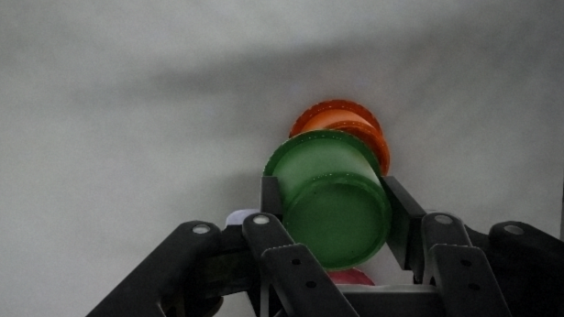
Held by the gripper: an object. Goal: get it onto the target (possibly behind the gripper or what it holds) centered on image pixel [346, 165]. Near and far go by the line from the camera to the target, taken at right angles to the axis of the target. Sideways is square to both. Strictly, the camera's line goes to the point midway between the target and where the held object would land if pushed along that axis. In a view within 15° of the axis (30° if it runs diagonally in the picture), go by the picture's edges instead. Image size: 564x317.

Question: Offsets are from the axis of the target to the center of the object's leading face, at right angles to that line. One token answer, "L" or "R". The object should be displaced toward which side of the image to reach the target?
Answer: R
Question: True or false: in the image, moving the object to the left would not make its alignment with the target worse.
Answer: False
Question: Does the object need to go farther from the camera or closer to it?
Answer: Closer to the camera, by 1.4 mm.
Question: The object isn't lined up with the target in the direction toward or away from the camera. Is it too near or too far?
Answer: Too far
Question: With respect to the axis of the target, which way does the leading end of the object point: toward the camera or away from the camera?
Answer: toward
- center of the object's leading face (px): (320, 185)
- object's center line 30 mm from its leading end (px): (332, 218)
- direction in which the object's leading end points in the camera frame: [0.01, -0.37, 0.93]
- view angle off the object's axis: 27°
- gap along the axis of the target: 4.6 mm
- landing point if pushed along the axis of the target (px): (319, 181)
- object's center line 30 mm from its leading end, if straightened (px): (331, 212)
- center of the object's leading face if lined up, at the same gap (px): (349, 168)
